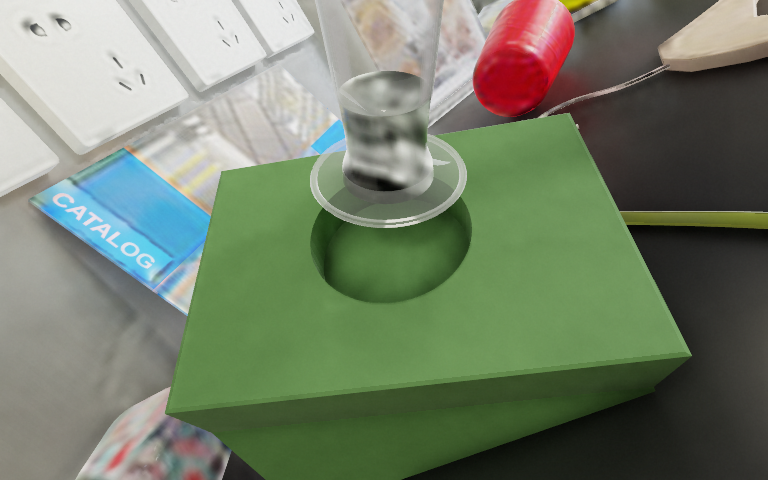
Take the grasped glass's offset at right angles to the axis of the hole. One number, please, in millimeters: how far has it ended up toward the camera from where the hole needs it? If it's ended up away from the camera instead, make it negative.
-13.2 mm
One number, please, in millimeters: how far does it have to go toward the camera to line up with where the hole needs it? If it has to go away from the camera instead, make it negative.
+13.2 mm
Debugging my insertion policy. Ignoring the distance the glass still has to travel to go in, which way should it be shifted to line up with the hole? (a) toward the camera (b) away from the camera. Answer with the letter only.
a
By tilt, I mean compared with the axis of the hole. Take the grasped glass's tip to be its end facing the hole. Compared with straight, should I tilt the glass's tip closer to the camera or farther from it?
Farther from the camera.
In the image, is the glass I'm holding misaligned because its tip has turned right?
No
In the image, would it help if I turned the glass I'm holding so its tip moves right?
Yes
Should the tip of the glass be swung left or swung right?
It should be swung right.
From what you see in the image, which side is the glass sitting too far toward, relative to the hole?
The right
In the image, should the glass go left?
Yes
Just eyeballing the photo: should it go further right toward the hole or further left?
It should go further left.
